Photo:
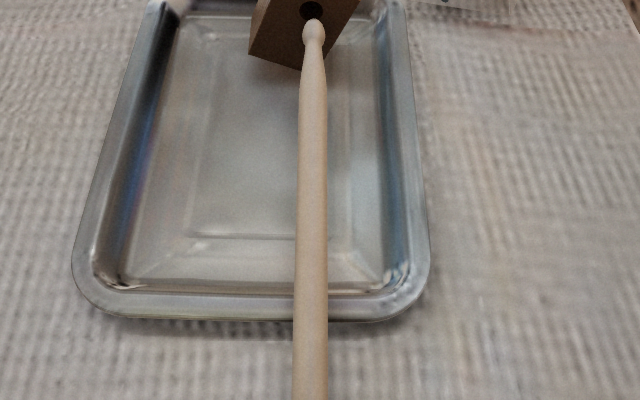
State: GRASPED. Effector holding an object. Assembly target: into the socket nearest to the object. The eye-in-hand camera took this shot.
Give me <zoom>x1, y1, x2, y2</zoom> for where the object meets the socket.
<zoom>250, 0, 360, 110</zoom>
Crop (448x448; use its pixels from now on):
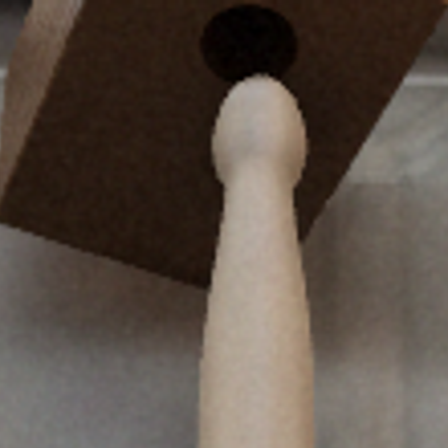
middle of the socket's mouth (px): (249, 46)
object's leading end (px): (260, 87)
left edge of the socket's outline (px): (200, 45)
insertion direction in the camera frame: [0.00, -0.88, 0.47]
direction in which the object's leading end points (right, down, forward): [0.00, -0.92, 0.39]
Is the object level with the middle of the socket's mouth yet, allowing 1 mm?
no
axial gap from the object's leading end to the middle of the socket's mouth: 8.5 mm
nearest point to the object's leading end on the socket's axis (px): (248, 86)
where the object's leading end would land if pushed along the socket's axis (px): (260, 48)
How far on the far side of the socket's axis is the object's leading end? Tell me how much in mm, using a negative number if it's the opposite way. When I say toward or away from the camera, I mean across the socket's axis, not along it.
0.3
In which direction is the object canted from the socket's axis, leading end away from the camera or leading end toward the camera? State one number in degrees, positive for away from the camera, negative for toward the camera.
-5
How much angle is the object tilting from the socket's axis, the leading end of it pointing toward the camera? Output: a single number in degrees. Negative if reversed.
5
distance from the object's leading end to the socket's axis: 1.7 mm
